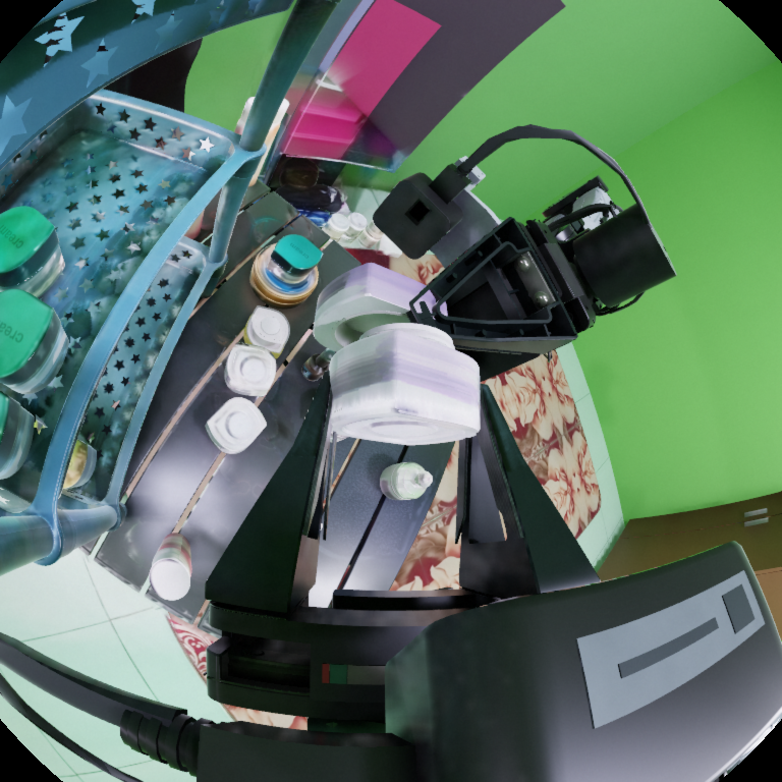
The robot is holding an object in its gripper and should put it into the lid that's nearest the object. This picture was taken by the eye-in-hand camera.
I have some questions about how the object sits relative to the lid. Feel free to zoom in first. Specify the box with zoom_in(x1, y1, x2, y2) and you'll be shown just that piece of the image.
zoom_in(300, 200, 560, 460)
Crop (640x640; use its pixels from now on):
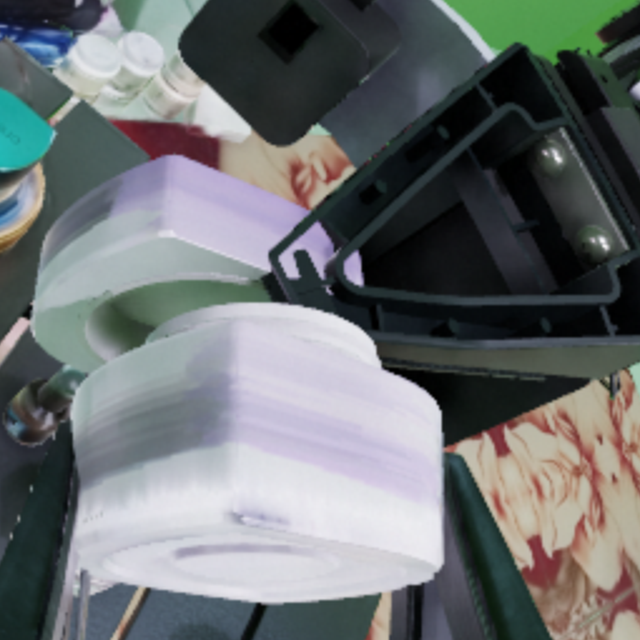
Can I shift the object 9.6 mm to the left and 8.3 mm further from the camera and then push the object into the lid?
Yes. It's already straight, so go ahead.
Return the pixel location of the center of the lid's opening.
(199, 339)
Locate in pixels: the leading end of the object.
(259, 357)
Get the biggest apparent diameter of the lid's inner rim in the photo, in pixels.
230
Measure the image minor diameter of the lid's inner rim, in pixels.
104
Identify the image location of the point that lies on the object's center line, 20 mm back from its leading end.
(257, 482)
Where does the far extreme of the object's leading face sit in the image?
(255, 400)
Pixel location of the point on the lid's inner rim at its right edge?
(315, 340)
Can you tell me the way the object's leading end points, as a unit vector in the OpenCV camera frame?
[0.03, -0.95, 0.30]
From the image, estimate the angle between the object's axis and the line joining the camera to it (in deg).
65.2
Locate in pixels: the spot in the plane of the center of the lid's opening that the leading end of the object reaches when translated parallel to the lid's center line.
(259, 316)
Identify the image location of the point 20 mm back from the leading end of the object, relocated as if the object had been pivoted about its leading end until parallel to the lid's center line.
(260, 482)
